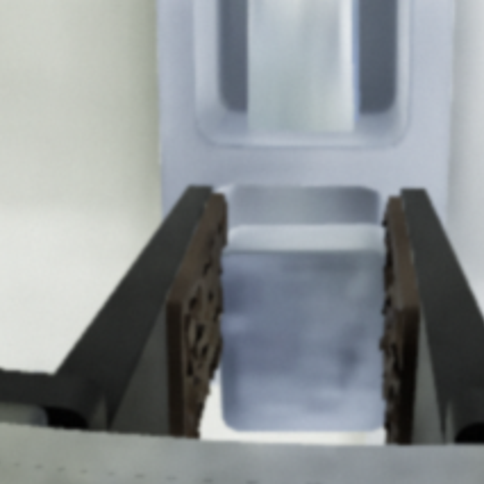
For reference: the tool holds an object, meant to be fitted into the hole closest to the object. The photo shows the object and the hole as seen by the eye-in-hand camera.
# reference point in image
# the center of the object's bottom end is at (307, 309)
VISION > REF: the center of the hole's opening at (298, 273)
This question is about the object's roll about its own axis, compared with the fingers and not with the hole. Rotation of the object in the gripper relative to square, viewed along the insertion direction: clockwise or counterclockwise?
Counterclockwise

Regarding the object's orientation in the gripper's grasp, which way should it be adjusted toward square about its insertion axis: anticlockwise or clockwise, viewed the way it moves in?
Clockwise

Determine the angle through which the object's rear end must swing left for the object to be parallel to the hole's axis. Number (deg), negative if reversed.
0

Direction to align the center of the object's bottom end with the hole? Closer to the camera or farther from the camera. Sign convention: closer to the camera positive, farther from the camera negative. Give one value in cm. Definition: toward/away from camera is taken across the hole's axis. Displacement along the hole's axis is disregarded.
-0.27

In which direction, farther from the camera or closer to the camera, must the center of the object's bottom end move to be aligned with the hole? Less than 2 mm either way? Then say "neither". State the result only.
farther

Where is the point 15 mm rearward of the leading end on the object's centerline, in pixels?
(303, 342)

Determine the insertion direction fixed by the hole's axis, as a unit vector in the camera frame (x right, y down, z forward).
[0.14, -0.18, 0.97]

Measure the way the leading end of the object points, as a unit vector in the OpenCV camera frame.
[0.13, -0.10, 0.99]

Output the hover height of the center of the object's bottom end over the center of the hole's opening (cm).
2.24 cm

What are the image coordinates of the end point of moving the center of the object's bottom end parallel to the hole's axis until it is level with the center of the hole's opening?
(313, 262)

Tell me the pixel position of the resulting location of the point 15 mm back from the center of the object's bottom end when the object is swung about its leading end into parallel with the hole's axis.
(303, 348)
